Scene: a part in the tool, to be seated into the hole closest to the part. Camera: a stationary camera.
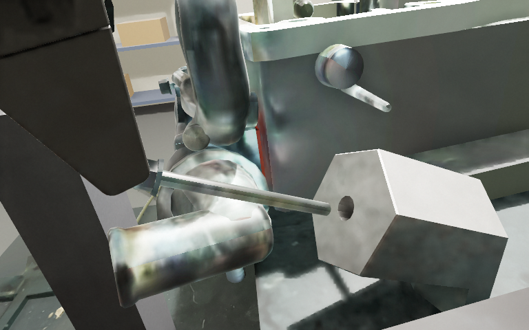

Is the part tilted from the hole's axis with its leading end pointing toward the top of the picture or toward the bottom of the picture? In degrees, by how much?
0°
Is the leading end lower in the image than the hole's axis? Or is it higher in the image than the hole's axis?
Lower
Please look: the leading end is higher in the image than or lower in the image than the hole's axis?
Lower
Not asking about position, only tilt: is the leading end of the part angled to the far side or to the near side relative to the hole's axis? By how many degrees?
0°
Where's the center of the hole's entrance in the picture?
(345, 208)
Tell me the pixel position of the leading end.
(328, 209)
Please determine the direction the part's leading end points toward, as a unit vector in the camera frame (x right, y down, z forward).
[0.90, 0.21, 0.38]
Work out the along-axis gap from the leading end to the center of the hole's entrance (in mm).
7 mm
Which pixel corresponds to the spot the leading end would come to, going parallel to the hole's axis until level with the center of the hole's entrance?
(344, 213)
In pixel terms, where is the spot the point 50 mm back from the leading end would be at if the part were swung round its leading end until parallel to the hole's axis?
(176, 179)
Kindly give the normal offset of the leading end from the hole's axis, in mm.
2 mm
